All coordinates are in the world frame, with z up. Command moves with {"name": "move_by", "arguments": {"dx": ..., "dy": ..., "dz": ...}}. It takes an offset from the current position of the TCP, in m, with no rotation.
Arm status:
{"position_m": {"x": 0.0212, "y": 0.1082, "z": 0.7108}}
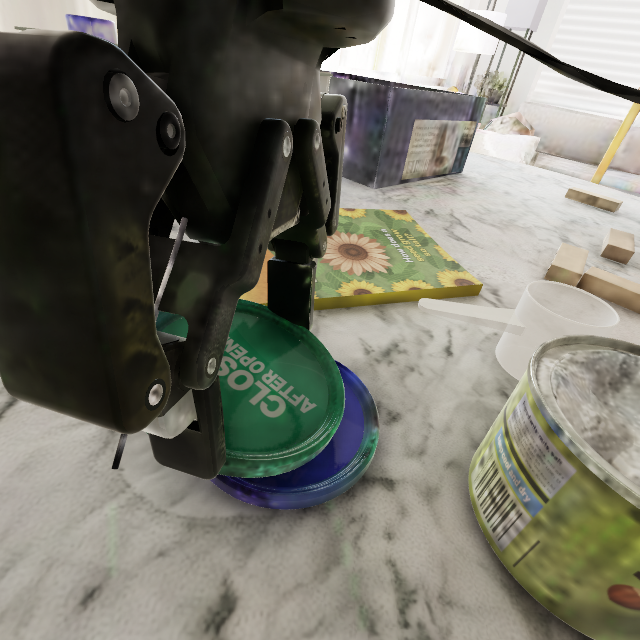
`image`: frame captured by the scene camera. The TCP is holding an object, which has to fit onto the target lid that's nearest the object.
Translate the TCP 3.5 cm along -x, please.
{"name": "move_by", "arguments": {"dx": -0.0350, "dy": 0.0000, "dz": 0.0000}}
